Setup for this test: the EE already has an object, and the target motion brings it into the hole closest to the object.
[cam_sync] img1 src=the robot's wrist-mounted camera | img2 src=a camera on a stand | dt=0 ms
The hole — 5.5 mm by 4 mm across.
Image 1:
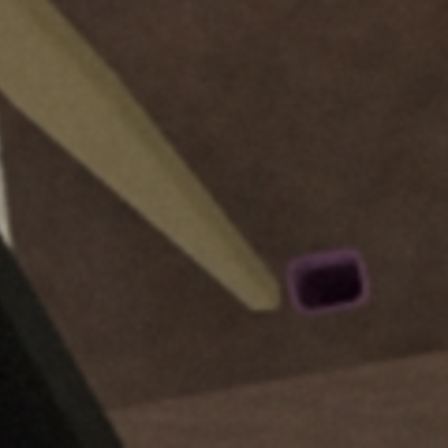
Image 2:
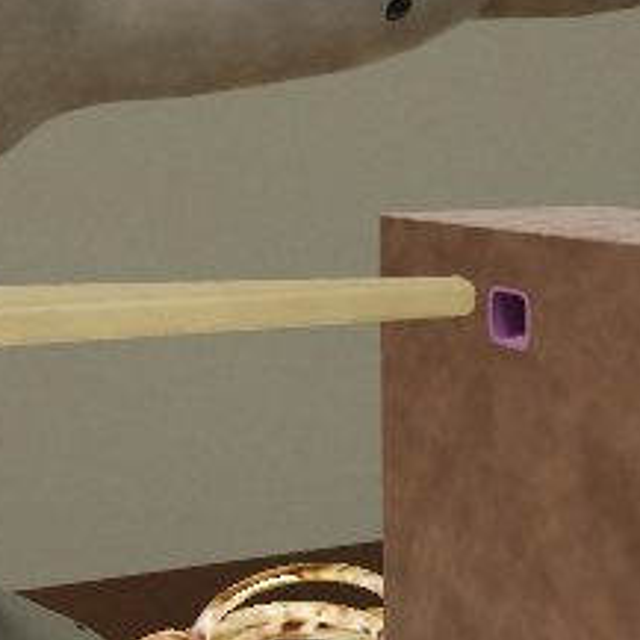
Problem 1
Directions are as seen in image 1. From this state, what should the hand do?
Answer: Roll the object 7° anticlockwise, as seen from its tail end. Move the object 4 mm to the right and 2 mm toward the top of the picture. Then push it straight in.
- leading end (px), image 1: (264, 295)
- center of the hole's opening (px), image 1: (327, 281)
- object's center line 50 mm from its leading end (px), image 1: (22, 45)
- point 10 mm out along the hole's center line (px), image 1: (286, 235)
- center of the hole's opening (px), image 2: (508, 317)
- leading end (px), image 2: (467, 295)
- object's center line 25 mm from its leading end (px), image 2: (142, 309)
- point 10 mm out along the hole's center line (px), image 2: (396, 326)
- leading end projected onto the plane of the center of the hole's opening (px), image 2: (533, 291)
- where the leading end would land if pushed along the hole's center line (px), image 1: (288, 320)
